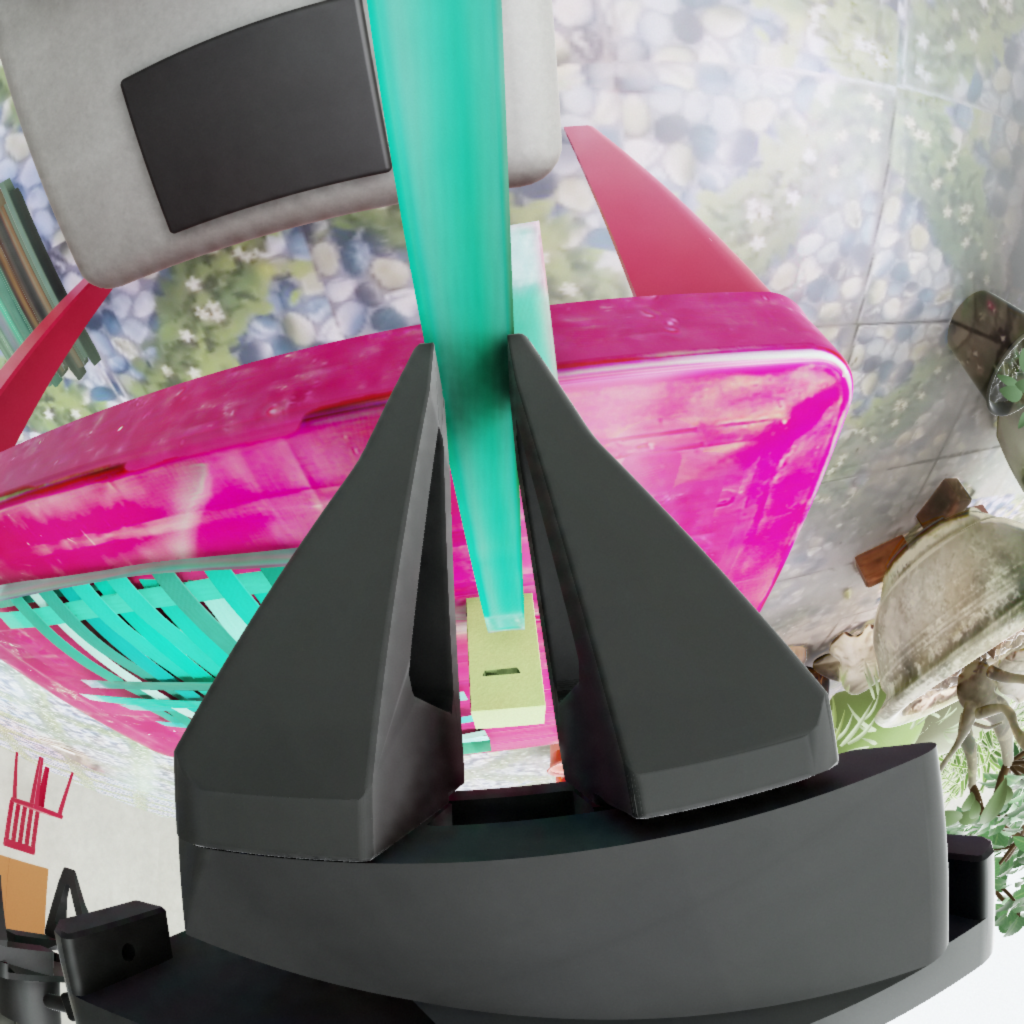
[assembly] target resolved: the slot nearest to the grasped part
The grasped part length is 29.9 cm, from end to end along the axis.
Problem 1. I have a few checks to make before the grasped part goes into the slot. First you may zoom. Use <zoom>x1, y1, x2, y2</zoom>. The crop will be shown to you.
<zoom>430, 540, 610, 720</zoom>
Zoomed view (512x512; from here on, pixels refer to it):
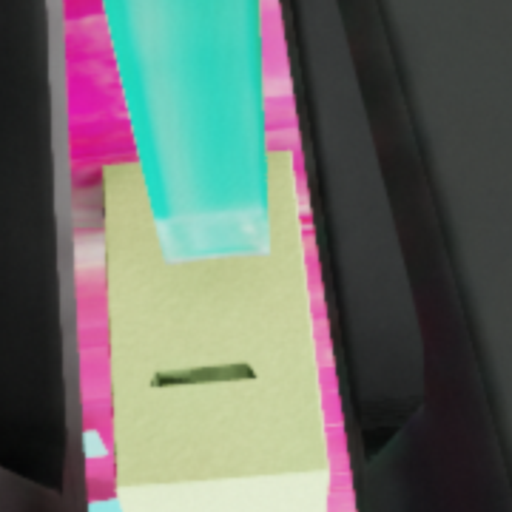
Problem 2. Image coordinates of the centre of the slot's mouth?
(202, 374)
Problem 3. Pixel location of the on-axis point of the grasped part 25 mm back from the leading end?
(210, 198)
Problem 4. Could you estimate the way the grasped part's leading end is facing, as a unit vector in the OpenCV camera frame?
[0.03, 0.52, 0.85]
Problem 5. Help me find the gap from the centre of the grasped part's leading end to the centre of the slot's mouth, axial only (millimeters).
28.6
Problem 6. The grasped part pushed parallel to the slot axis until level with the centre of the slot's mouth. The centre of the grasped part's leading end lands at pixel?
(223, 339)
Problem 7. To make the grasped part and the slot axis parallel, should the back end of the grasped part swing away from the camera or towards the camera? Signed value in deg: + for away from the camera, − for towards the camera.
+9
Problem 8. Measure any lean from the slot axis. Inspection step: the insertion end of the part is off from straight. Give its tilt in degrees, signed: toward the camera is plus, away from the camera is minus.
-9°
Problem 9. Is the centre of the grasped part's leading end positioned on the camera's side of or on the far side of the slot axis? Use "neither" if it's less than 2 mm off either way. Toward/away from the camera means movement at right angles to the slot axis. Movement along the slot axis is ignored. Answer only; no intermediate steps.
Far side
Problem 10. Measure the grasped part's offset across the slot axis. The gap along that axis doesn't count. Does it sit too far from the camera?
Yes.
